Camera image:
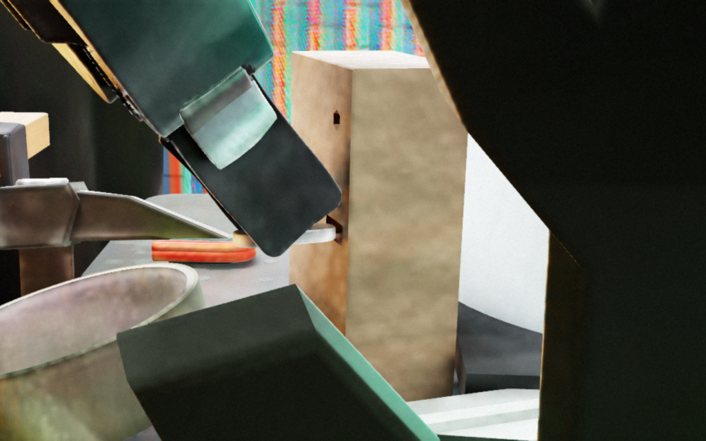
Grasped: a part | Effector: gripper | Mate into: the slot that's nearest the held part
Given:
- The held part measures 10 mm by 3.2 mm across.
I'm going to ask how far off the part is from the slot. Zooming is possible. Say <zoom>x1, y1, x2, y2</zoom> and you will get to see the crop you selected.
<zoom>200, 130, 400, 330</zoom>
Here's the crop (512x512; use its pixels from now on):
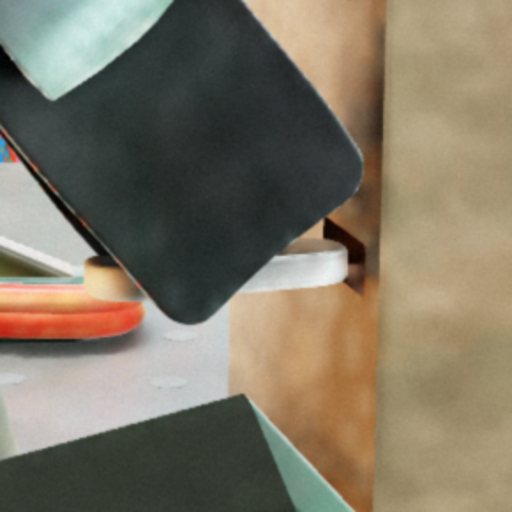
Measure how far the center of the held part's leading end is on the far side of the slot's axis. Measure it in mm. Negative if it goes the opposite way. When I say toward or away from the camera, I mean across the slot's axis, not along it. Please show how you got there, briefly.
Leading end at (341, 258), slot at (343, 255)
Gap along the axis ≈ 2.0 mm
Pushed straight in, it lands at (361, 257)
Its miss has a component of 18.2 px closer to the camera
Scale that way ≈ 3.52 px/mm
Offset = 18.2 / 3.52 = 5.2 mm
Answer: -5.2
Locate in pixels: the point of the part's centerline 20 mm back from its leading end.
(130, 276)
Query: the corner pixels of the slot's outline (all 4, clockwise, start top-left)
(323, 214), (365, 245), (364, 298), (322, 265)
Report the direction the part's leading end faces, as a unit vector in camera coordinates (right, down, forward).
[0.94, -0.08, 0.34]
